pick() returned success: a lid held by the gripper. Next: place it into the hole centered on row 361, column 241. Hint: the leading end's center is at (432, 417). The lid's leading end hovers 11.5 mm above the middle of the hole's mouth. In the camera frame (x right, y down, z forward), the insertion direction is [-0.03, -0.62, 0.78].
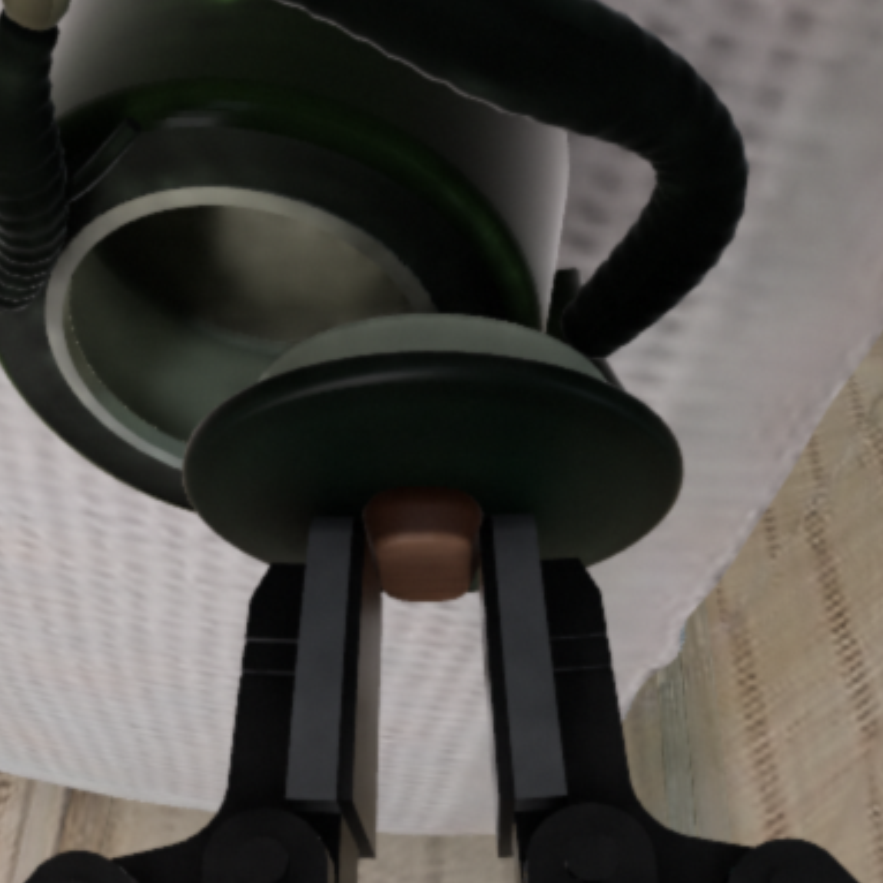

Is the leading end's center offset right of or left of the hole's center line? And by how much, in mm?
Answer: 26.8 mm right

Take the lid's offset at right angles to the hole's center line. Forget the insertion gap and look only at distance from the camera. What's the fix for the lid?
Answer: Move it away from the camera.

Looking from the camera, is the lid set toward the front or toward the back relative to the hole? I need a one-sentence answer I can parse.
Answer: It is set toward the front.

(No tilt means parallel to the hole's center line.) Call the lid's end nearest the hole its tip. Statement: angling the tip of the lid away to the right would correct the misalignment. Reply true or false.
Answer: true

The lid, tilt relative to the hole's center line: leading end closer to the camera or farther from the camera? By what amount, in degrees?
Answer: 11° closer

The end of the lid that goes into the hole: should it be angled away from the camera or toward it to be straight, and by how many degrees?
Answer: Away from the camera, 11°

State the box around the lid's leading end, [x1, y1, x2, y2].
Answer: [251, 307, 612, 497]

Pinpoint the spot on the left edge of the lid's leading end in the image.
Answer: (250, 400)

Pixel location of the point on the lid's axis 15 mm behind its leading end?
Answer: (433, 522)

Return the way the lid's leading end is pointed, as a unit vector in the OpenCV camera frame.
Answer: [-0.05, -0.76, 0.65]

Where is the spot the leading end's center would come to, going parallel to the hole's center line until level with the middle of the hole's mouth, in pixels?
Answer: (434, 355)
